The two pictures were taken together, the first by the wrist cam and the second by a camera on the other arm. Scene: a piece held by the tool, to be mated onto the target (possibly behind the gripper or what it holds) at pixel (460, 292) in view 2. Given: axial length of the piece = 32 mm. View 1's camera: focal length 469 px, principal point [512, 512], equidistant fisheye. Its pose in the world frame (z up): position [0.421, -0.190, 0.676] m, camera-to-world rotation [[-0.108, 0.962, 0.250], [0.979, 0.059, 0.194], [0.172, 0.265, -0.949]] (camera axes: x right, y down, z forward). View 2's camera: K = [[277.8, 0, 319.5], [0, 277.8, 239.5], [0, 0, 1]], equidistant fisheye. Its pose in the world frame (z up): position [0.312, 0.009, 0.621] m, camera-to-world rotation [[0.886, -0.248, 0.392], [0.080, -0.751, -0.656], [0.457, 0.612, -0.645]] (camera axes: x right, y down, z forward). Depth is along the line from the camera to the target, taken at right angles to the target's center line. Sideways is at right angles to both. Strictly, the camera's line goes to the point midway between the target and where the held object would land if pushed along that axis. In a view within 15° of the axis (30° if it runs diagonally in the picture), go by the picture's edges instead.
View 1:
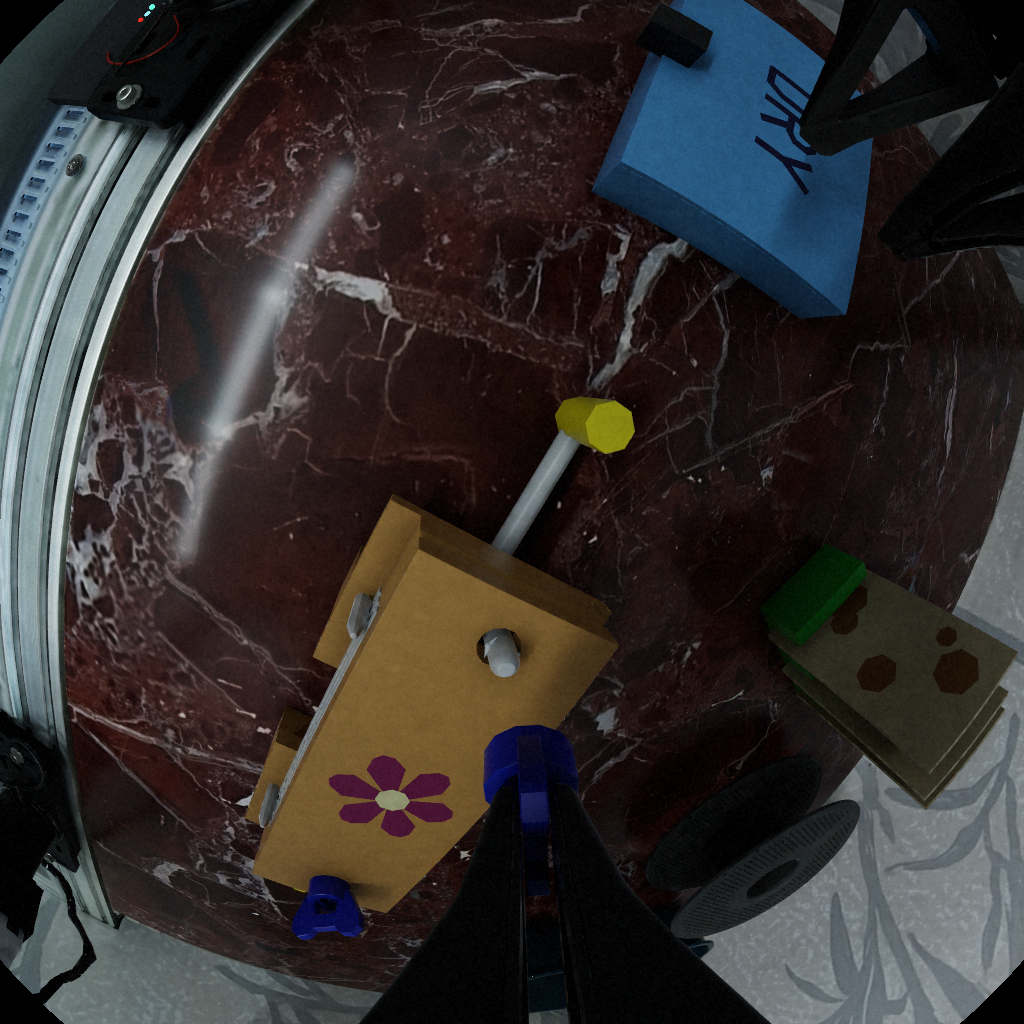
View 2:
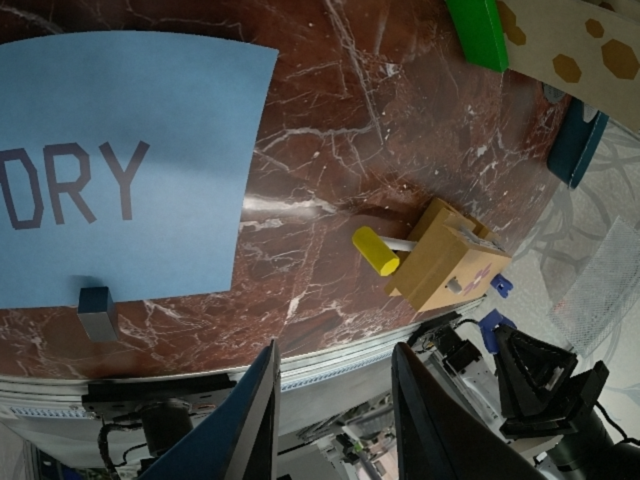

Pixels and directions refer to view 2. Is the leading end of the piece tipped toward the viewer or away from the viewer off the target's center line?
Toward
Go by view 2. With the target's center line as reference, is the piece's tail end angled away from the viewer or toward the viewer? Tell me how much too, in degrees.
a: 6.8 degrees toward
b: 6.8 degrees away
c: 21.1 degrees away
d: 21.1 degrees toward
b
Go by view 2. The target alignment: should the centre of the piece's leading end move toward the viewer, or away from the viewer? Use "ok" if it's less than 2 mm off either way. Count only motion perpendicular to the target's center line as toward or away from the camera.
Toward
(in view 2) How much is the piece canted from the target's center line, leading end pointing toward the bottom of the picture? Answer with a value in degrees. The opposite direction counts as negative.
-5.2
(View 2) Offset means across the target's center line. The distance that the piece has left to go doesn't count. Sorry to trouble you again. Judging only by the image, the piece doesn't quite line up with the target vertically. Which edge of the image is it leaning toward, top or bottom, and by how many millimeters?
Top, 2.9 mm
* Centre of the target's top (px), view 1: [506, 670]
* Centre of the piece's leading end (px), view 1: [528, 754]
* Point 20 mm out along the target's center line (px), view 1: [519, 712]
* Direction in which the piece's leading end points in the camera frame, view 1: [-0.02, -0.28, 0.96]
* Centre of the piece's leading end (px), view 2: [486, 315]
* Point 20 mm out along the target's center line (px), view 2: [474, 308]
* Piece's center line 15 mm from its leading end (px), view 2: [495, 328]
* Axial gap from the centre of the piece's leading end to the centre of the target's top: 32.1 mm
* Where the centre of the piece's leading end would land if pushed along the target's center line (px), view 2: [462, 290]
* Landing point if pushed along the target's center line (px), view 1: [507, 680]
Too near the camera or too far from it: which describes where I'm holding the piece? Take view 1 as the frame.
Too far from it.
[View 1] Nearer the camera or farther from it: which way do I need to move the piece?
Nearer the camera.
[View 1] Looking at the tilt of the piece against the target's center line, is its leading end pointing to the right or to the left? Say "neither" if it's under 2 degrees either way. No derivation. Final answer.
Right
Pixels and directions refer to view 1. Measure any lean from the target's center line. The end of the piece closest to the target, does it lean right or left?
It leans right.
